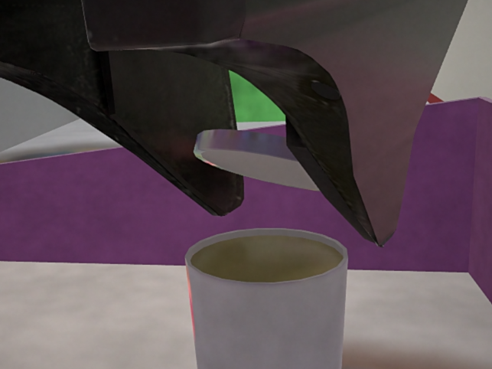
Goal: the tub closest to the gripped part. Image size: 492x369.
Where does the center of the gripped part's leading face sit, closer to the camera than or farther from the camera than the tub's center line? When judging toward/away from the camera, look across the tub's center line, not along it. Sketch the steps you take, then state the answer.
Bottom at [278, 172], tub at [265, 252]
Gap along the axis ≈ 20.6 mm
Pushed straight on, it lands at [280, 243]
Its miss has a component of 9.0 px farther from the camera
Scale that way ≈ 1.21 px/mm
Offset = 9.0 / 1.21 = 7.4 mm
Answer: farther

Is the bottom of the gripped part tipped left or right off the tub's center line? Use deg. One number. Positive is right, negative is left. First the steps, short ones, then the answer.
Bottom at [278, 172]
10 mm back along its center line: [286, 136]
If it were straight, that would be at [278, 135]
The difference has a component of 8.7 px right
At about 3.7 px/mm, that's 8.7 / 3.7 = 2.4 mm
Its rear end leans asin(2.4 / 10) = 14° that way, so its bottom points left
Answer: -14

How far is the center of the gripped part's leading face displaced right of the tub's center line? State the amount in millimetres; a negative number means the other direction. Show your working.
Bottom at [278, 172], tub at [265, 252]
Gap along the axis ≈ 20.6 mm
Pushed straight on, it lands at [280, 243]
Its miss has a component of 14.9 px right
Scale that way ≈ 3.63 px/mm
Offset = 14.9 / 3.63 = 4.1 mm
Answer: 4.1

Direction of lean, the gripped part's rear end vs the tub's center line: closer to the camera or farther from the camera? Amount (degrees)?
farther, 22 degrees

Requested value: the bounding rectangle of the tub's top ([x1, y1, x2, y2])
[213, 236, 318, 271]

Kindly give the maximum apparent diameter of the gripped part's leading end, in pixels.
177 px

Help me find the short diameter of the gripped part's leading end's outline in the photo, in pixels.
27 px

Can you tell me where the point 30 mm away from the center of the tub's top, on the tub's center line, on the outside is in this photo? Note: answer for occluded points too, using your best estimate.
[262, 143]

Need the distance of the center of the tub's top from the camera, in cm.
18.1 cm
